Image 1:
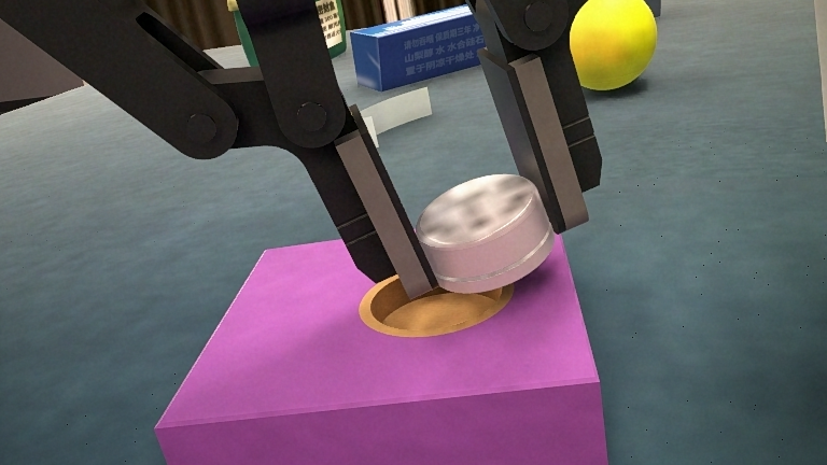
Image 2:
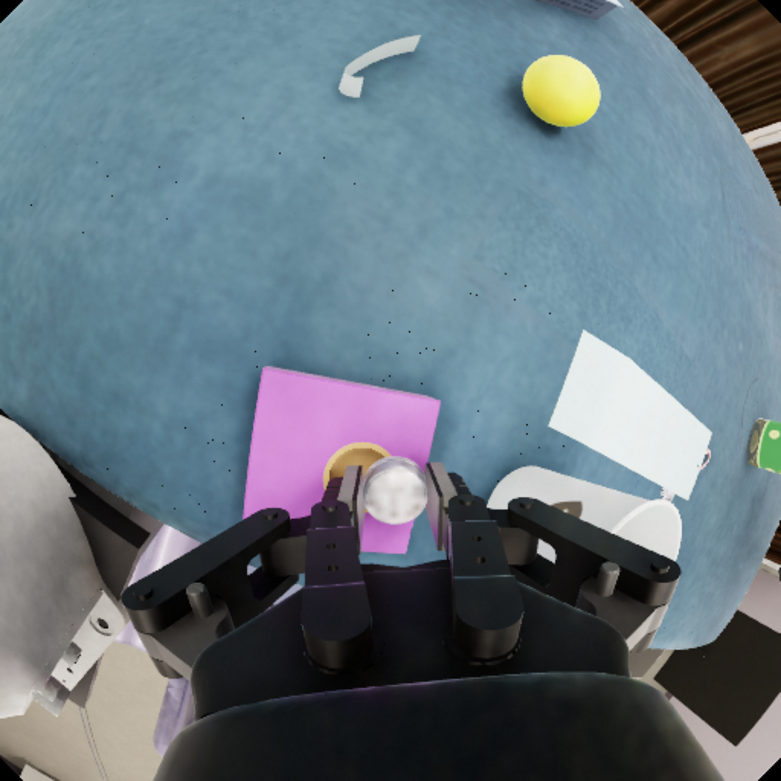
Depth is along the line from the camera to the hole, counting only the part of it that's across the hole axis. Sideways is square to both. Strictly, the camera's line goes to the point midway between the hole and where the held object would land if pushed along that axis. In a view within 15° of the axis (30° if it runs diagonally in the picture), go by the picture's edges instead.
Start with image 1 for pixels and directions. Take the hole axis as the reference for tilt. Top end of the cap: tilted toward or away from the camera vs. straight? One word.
toward
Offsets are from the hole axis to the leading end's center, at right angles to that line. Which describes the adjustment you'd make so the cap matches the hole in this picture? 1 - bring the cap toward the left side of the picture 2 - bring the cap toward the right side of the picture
1
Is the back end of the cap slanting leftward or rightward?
It slants leftward.
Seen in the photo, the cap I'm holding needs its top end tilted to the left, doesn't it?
No
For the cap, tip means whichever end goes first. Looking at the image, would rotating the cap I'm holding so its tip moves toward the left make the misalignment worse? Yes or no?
No
